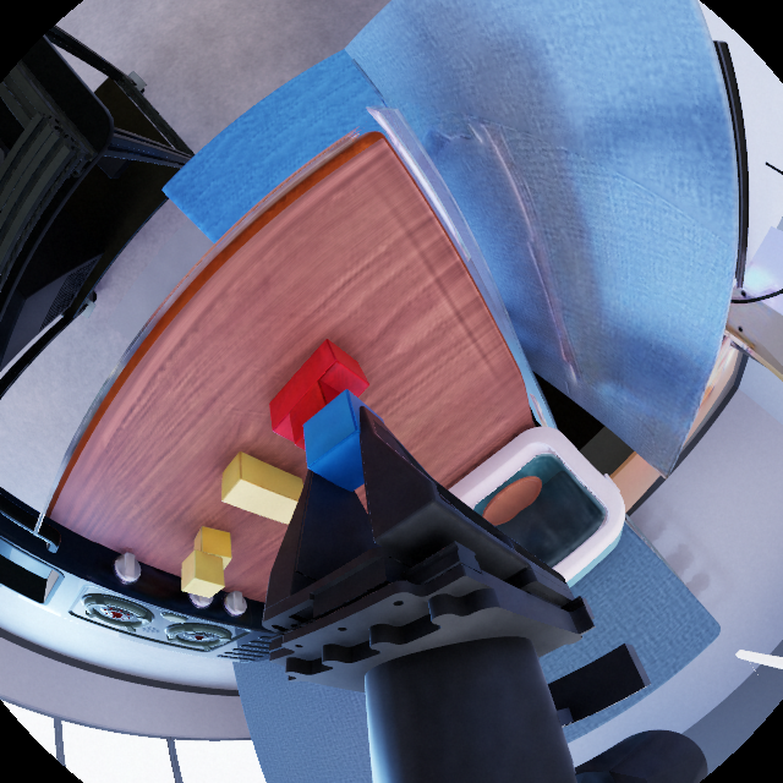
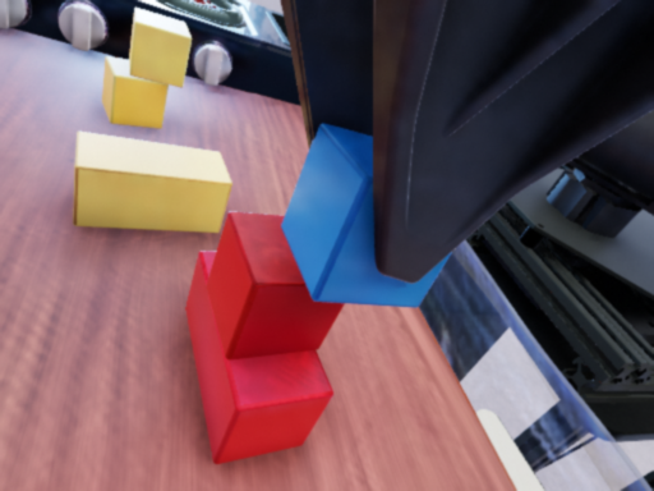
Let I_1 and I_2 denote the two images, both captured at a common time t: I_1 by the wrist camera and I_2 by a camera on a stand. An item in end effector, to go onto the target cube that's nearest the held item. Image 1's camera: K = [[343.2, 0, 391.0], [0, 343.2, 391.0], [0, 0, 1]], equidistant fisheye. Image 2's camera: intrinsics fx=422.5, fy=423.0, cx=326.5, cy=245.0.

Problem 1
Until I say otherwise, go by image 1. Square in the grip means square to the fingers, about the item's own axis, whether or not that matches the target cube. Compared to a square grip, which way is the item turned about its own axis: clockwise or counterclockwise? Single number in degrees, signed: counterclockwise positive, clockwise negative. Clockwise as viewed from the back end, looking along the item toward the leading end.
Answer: -6
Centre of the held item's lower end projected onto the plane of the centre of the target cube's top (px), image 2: (336, 284)
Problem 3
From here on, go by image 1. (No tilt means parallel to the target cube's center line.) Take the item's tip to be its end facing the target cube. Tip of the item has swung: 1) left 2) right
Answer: 2
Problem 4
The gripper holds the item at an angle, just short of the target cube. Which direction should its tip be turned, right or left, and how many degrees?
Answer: Left, 5 degrees
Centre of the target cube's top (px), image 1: (331, 438)
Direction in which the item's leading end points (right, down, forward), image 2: [-0.35, 0.81, 0.47]
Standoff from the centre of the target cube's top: 6.6 mm
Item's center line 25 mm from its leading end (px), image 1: (351, 458)
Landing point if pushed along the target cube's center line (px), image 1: (340, 413)
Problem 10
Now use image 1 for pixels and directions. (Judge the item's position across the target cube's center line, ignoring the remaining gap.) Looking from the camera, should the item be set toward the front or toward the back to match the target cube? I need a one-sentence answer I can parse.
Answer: It should be set toward the back.
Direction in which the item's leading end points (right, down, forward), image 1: [-0.25, -0.58, 0.77]
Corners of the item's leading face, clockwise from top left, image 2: (278, 226), (370, 240), (419, 309), (311, 303)
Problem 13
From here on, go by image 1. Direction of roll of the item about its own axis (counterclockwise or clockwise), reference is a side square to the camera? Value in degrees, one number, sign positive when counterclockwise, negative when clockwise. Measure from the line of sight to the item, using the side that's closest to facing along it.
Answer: 32
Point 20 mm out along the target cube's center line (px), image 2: (317, 184)
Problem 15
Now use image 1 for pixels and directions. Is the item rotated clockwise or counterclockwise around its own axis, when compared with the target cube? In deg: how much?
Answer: Clockwise, 5°
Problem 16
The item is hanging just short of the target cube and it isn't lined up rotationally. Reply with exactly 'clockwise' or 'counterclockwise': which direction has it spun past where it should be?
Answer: clockwise
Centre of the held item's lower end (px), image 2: (345, 266)
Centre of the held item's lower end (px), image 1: (343, 421)
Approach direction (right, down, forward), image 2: [-0.35, 0.76, 0.55]
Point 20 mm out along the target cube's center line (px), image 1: (340, 464)
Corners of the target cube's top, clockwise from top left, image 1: (329, 407), (369, 432), (334, 465), (293, 445)
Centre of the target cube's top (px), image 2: (292, 246)
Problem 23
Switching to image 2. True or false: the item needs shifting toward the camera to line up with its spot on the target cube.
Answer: False
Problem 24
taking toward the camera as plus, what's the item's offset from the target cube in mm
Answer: +7.6 mm
